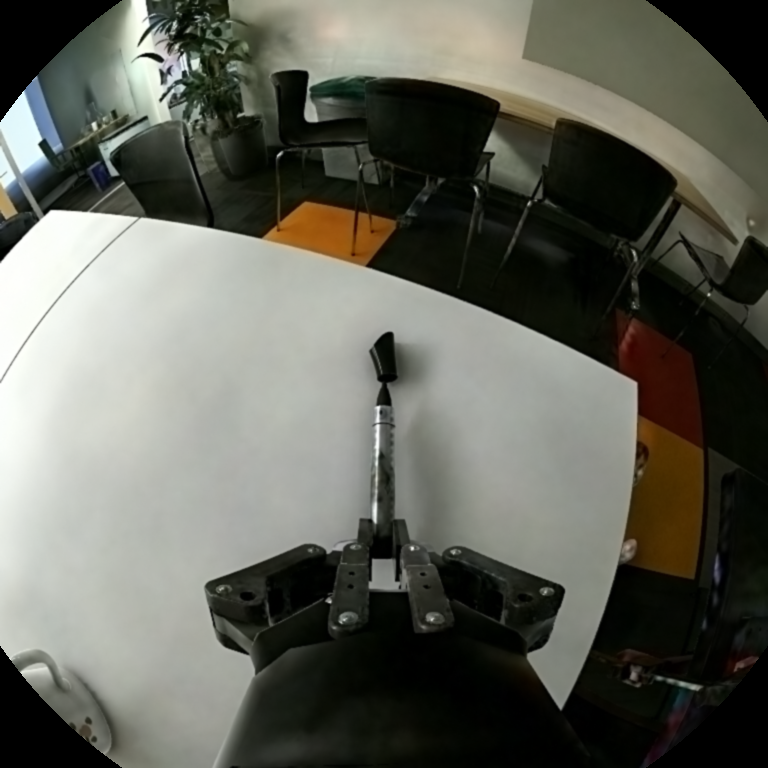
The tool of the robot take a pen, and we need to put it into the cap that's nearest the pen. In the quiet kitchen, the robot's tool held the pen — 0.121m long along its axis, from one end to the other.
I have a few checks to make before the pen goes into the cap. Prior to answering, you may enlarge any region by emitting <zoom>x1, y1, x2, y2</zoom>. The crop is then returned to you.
<zoom>340, 340, 440, 440</zoom>
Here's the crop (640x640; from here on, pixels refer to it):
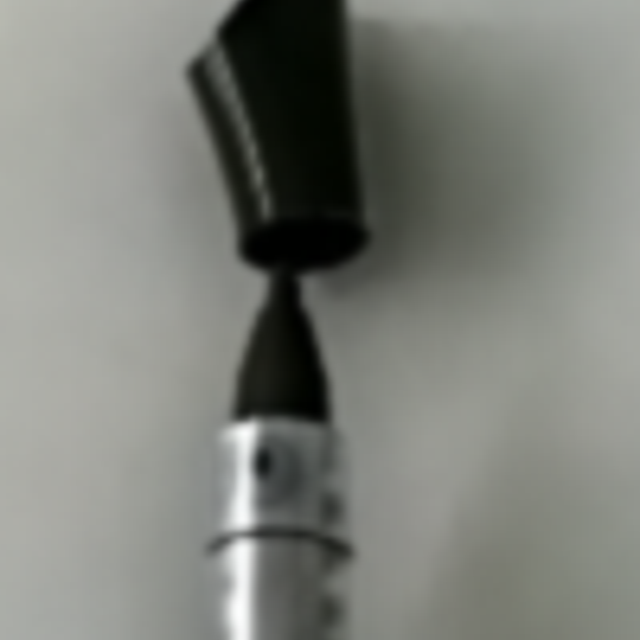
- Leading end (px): [283, 264]
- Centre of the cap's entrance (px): [304, 243]
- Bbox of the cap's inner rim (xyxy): [246, 213, 362, 271]
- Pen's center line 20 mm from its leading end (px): [281, 421]
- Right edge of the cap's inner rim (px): [362, 235]
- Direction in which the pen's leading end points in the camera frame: [0.01, -0.85, 0.53]
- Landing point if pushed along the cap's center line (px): [277, 216]
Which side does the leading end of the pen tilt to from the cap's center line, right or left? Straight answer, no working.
Right
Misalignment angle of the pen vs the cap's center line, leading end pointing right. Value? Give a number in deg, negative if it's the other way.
7
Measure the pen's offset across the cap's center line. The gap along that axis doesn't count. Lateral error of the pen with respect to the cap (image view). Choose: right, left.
Left
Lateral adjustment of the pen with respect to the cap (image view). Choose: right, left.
Right
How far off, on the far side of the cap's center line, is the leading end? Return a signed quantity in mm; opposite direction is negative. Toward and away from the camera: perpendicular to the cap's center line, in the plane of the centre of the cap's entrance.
-7.2
